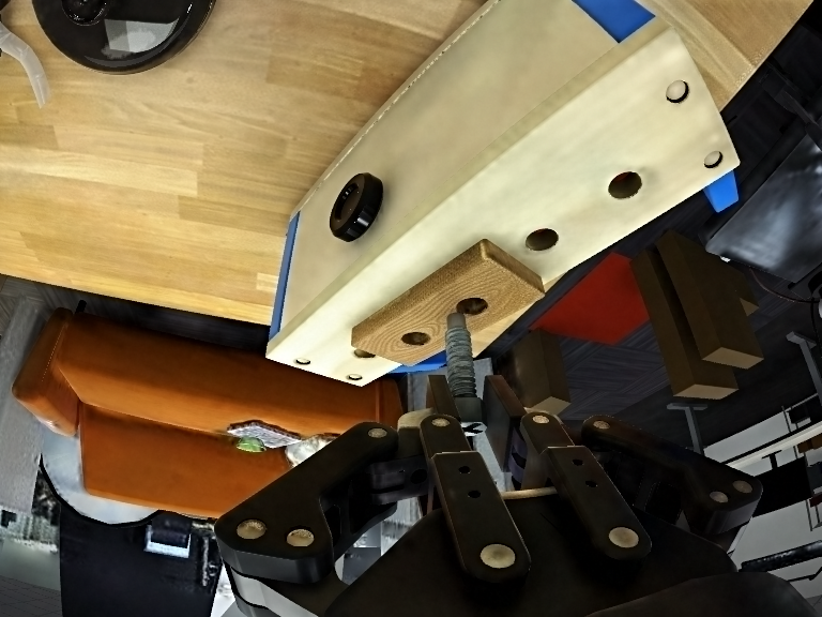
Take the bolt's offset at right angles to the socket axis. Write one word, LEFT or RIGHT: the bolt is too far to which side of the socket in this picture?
LEFT
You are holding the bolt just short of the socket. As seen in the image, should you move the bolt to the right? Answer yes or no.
Yes
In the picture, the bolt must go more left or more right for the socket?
More right
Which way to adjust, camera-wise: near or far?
Near.
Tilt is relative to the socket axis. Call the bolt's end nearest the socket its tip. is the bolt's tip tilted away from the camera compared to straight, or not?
yes
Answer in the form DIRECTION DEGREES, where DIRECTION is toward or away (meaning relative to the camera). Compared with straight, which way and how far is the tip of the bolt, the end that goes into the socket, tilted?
away 3
